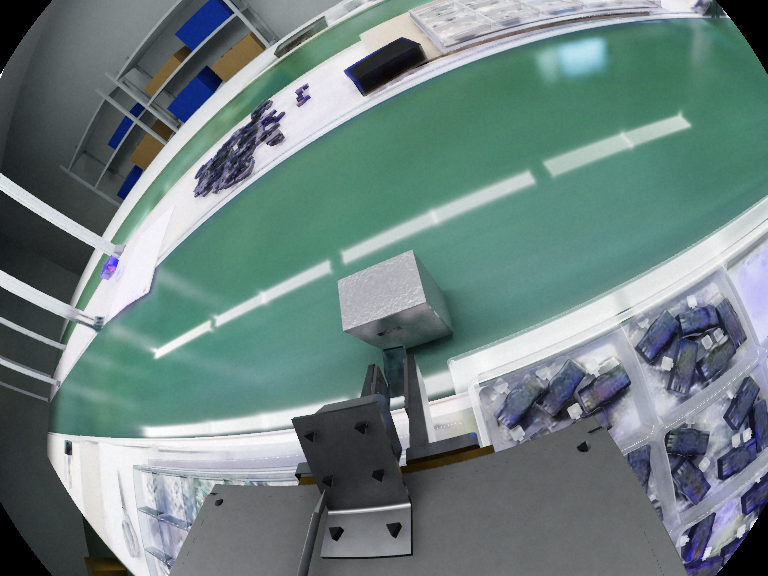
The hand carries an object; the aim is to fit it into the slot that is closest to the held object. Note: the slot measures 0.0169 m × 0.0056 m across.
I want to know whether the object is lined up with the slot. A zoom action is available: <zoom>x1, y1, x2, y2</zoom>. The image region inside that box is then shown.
<zoom>330, 300, 450, 420</zoom>
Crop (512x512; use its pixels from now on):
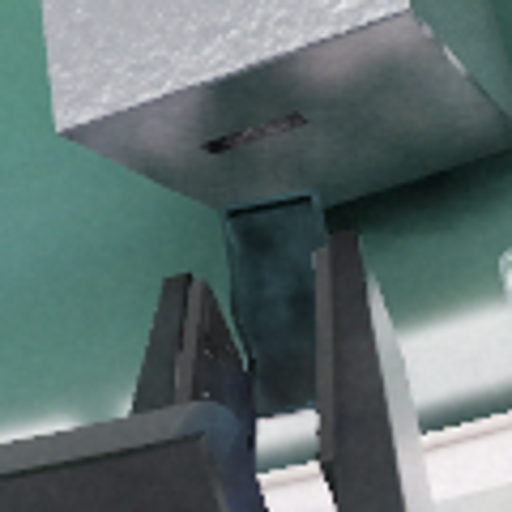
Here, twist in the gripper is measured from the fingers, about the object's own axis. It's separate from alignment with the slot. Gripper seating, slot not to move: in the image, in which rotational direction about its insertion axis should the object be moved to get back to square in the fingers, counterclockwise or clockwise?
Counterclockwise
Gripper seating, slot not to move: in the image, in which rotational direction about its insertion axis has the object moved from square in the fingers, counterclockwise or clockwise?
Clockwise
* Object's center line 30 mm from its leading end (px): (306, 392)
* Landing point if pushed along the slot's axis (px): (256, 137)
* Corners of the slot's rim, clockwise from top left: (197, 145), (296, 112), (311, 122), (213, 154)
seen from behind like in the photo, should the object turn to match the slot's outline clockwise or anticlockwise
anticlockwise
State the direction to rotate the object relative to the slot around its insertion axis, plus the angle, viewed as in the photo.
counterclockwise, 22°
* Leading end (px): (268, 200)
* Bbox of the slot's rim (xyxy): [197, 112, 311, 154]
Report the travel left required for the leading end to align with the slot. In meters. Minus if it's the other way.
0.000
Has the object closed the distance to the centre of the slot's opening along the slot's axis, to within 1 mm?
No
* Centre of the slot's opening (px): (254, 134)
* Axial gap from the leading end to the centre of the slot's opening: 0.010 m
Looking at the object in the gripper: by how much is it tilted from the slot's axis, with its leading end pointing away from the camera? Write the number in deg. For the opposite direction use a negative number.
1
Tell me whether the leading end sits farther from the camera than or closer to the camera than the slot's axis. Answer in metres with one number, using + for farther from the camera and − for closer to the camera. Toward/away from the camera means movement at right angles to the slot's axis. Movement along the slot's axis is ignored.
0.002
